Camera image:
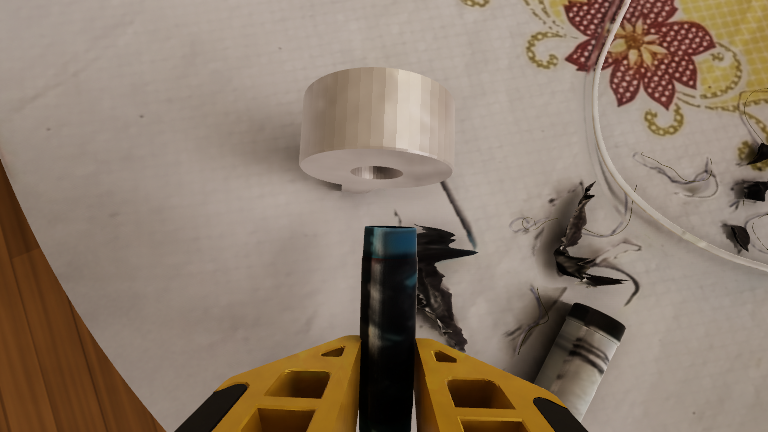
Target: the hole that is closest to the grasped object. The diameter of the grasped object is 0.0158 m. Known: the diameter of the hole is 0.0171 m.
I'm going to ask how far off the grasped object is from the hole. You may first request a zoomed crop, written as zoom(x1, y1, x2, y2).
zoom(190, 52, 570, 432)
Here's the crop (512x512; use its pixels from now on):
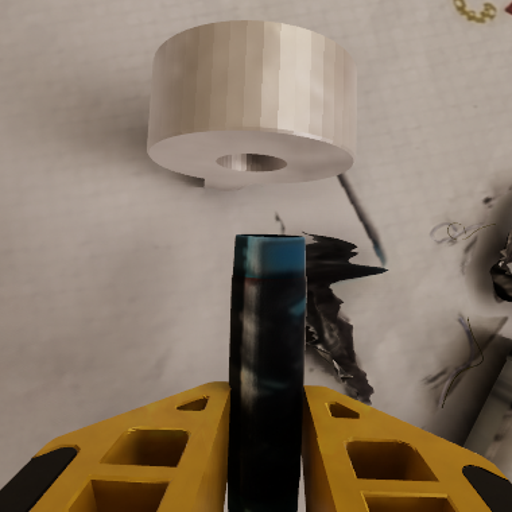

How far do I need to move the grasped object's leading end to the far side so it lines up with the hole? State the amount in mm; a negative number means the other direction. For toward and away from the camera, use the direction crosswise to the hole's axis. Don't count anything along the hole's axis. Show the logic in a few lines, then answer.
Leading end at (270, 235), hole at (251, 163)
Gap along the axis ≈ 18.0 mm
Pushed straight in, it lands at (273, 152)
Its miss has a component of 12.2 px to the near side
Scale that way ≈ 1.16 px/mm
Offset = 12.2 / 1.16 = 10.5 mm
Answer: 10.5

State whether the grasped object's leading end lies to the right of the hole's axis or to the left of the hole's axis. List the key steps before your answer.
Leading end at (270, 235), hole at (251, 163)
Gap along the axis ≈ 18.0 mm
Pushed straight in, it lands at (273, 152)
Its miss has a component of 21.1 px right
Scale that way ≈ 4.39 px/mm
Offset = 21.1 / 4.39 = 4.8 mm
Answer: right

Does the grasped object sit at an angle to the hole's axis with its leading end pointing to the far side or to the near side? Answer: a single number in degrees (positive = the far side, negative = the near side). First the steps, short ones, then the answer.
If it were straight, the grasped object would be seen about 85° from end-on
It's seen about 93° from end-on
Its rear end leans 93 - 85 = 8° to the far side, so its leading end points to the near side
Answer: -8
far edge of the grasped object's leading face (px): (269, 234)
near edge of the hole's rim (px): (251, 153)
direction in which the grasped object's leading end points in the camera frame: [0.03, -1.00, -0.01]
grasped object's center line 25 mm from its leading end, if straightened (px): (266, 358)
